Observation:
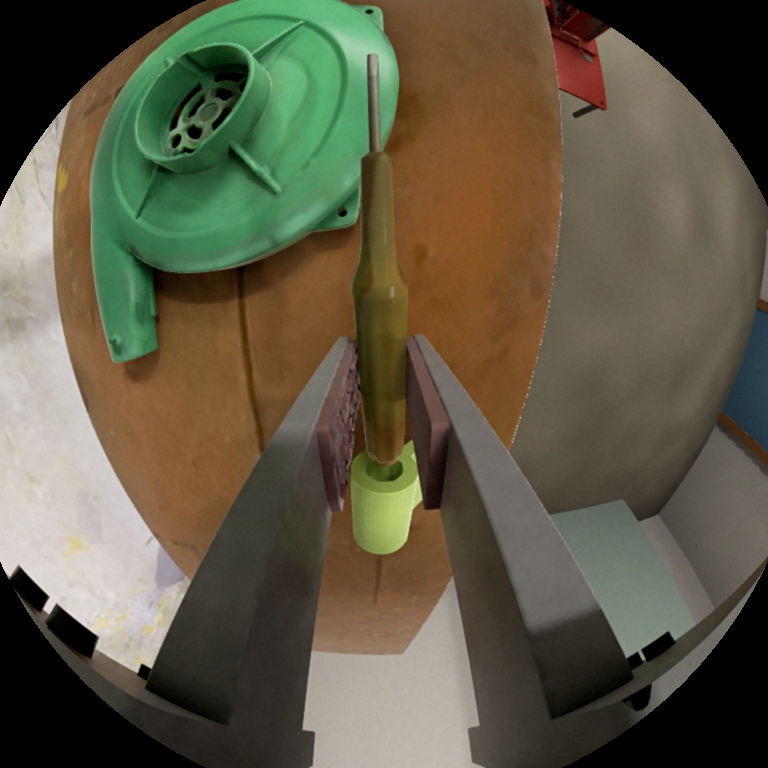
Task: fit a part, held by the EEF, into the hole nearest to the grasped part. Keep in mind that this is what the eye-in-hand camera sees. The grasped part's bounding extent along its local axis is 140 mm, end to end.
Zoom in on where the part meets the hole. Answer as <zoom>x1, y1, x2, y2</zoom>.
<zoom>270, 310, 480, 520</zoom>
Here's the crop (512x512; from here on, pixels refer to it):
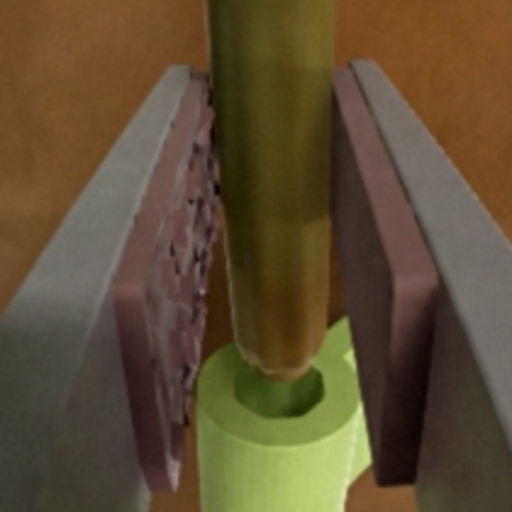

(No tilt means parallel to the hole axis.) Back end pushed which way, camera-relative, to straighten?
Away from the camera.

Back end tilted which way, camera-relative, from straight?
Toward the camera.

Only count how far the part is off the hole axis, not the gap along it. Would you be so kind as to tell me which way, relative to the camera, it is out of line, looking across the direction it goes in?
Toward the camera

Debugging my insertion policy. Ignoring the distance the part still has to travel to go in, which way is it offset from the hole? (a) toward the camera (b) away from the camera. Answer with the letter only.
a

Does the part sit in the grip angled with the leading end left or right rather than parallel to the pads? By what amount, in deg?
0 degrees

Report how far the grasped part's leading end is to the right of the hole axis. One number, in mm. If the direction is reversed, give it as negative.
0.2

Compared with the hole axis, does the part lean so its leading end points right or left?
Right

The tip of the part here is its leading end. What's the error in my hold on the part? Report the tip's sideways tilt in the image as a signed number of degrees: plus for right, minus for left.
4°

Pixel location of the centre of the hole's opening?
(278, 385)

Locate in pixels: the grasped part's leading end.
(281, 366)

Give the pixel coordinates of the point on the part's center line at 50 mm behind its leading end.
(272, 90)

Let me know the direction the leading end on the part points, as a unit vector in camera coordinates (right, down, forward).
[0.03, 0.84, 0.54]

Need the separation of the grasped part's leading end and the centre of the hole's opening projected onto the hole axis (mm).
8.1 mm

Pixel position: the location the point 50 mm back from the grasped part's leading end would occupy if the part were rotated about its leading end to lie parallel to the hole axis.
(297, 78)

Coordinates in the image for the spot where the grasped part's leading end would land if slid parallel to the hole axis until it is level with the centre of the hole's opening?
(279, 400)
